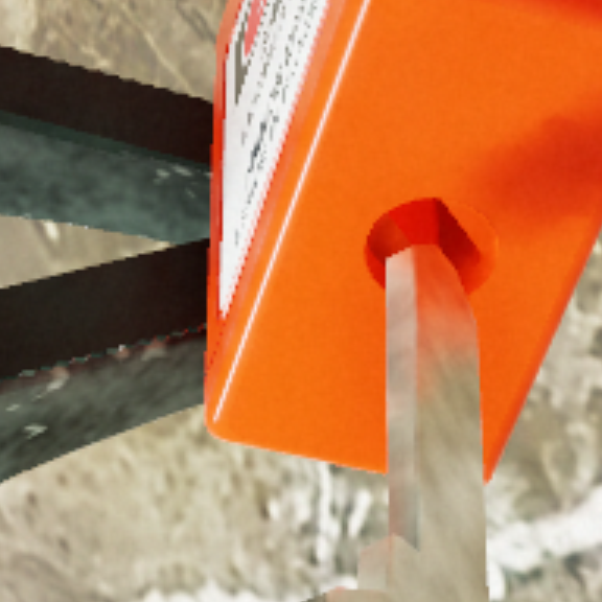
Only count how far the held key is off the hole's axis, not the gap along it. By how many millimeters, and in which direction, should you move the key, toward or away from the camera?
2.9 mm away from the camera
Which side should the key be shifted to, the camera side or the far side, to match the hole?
The far side, 2.9 mm.
